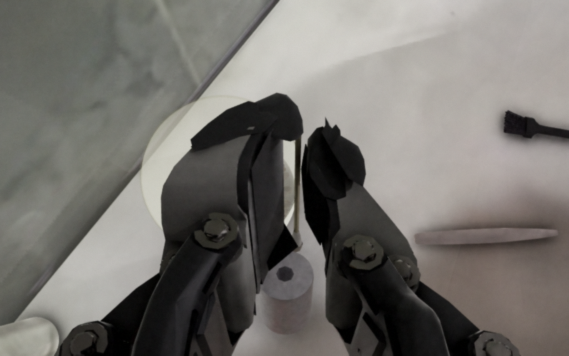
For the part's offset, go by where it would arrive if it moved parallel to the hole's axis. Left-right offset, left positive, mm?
-5.0 mm
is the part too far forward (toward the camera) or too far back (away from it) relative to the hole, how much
too far forward, 4.9 mm
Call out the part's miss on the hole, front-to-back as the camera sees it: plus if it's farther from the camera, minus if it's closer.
-4.9 mm
